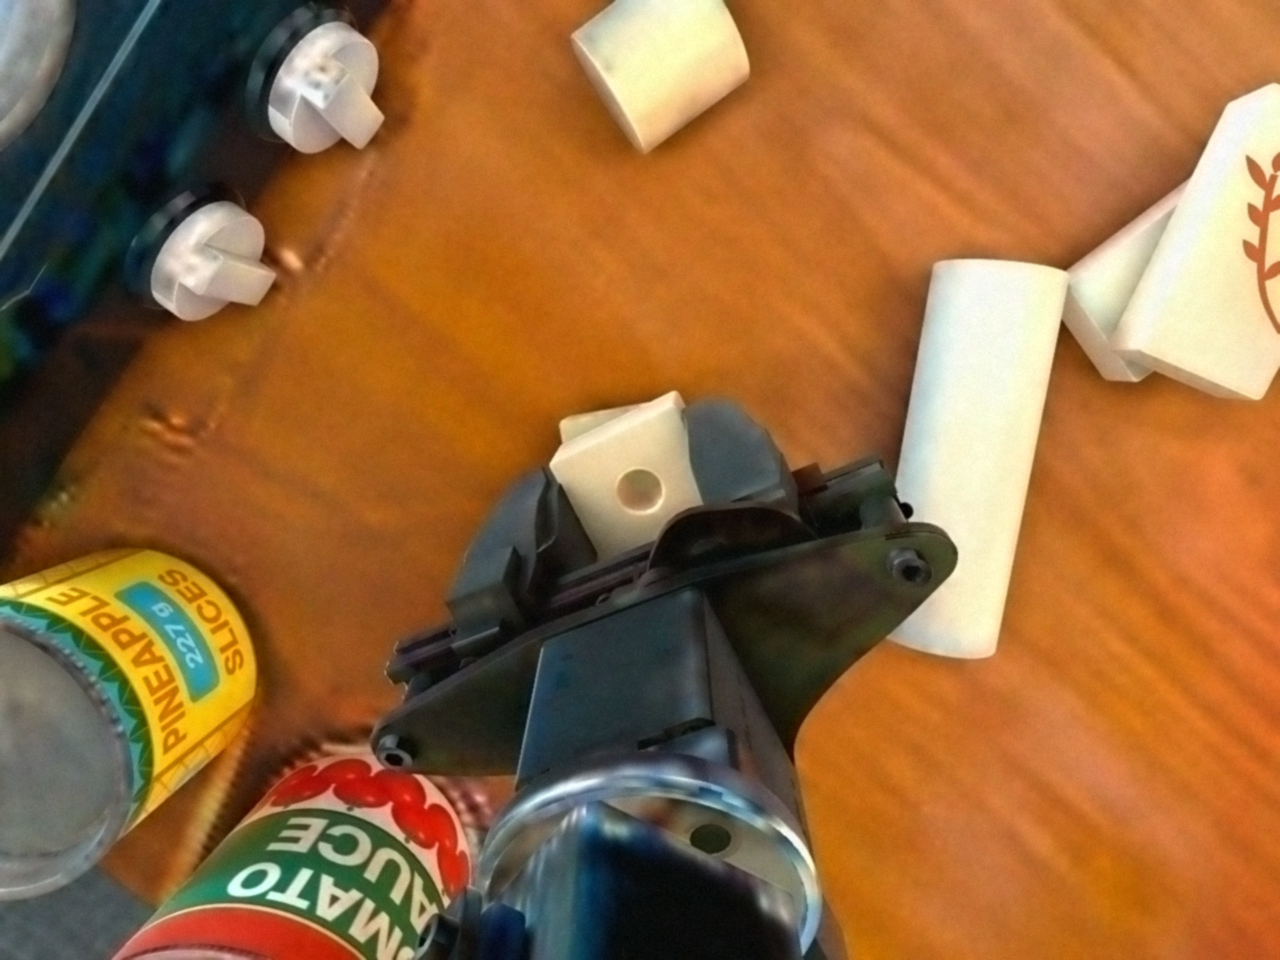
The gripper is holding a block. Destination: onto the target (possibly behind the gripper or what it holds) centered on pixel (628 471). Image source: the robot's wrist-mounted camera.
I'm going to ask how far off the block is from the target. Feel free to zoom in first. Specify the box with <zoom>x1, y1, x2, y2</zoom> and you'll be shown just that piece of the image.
<zoom>510, 300, 830, 620</zoom>
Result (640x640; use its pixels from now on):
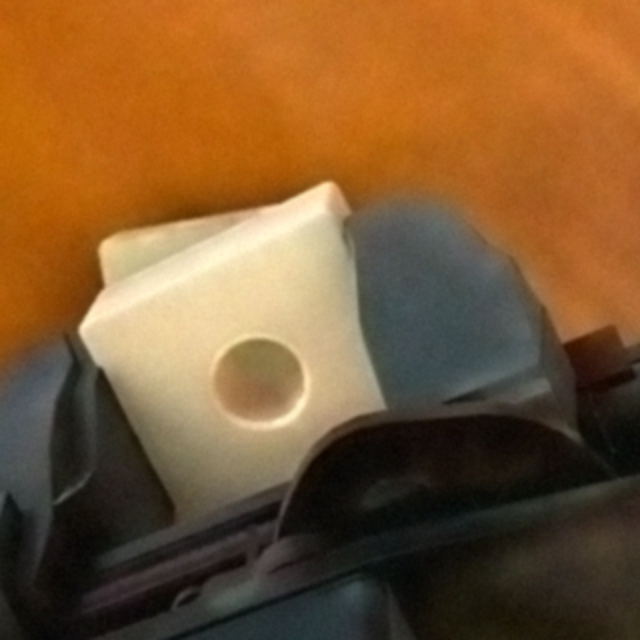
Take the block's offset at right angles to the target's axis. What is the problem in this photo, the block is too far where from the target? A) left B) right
B
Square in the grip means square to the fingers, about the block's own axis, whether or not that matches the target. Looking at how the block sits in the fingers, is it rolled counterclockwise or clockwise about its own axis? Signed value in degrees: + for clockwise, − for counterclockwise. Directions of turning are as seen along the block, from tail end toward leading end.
-2.5
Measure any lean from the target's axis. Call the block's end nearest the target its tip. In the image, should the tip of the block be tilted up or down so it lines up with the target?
down
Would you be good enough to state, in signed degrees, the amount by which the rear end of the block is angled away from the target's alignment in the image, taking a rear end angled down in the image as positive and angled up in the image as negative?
+10.4°
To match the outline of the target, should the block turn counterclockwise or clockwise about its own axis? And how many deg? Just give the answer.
16.8° clockwise
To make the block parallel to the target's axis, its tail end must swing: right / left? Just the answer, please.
Right
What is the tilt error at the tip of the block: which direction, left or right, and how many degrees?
Right, 2.7°
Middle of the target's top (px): (236, 342)
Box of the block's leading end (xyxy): [96, 176, 445, 500]
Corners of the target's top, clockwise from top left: (94, 240), (336, 199), (376, 442), (139, 481)
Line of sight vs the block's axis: 18.5°
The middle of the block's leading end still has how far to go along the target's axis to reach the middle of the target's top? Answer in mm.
Hard to tell from nearly end-on: probably 0 to 18 mm. A look from the side would help.
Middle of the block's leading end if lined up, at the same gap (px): (233, 349)
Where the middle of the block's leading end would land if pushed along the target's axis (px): (272, 336)
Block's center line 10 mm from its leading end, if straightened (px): (268, 356)
